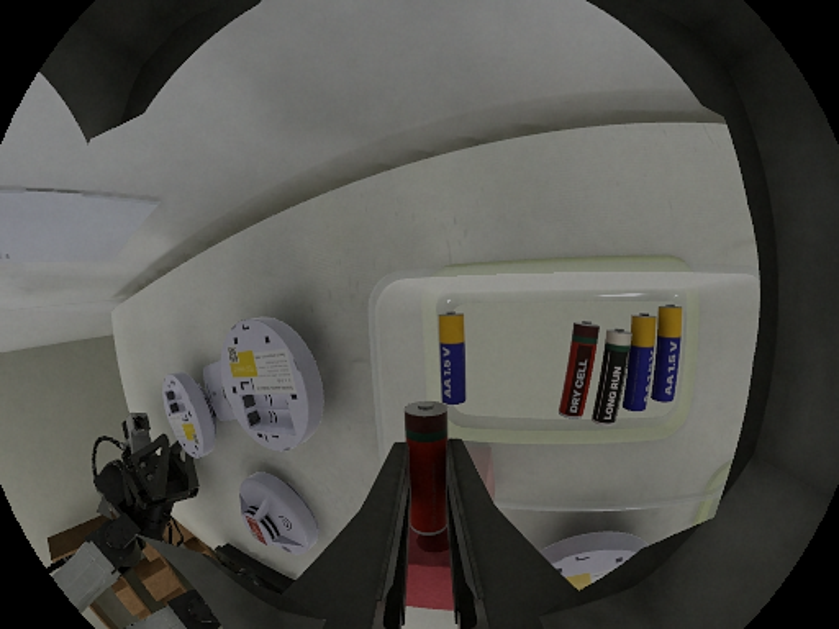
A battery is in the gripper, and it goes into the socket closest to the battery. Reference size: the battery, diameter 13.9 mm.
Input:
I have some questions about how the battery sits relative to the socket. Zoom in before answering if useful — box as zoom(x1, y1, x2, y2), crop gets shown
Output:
zoom(320, 410, 520, 610)
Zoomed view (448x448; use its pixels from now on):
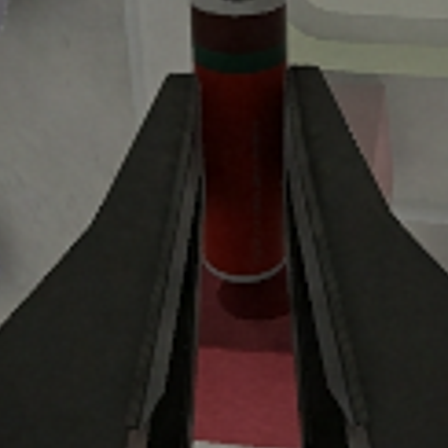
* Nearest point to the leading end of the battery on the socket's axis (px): [254, 243]
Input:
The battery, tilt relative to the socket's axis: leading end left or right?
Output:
Left
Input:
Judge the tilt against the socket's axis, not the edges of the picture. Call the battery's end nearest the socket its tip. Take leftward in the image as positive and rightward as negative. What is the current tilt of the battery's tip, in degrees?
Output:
8°
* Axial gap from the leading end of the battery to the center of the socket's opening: 11.8 mm
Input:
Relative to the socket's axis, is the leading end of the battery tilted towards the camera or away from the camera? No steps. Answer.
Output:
Away
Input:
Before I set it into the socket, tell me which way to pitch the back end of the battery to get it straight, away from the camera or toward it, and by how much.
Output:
Away from the camera by 2°
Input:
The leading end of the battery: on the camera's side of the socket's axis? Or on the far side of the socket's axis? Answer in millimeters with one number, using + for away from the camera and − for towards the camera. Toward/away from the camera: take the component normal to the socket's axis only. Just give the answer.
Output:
-3.1
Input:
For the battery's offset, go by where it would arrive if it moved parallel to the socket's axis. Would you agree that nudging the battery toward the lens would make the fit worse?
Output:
Yes
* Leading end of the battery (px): [244, 256]
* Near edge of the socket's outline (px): [271, 319]
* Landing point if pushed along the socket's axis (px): [255, 302]
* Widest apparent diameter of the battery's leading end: 83 px
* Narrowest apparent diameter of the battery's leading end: 51 px
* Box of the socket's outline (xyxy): [218, 260, 311, 321]
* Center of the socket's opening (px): [264, 289]
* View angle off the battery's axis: 48°
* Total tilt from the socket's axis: 8°
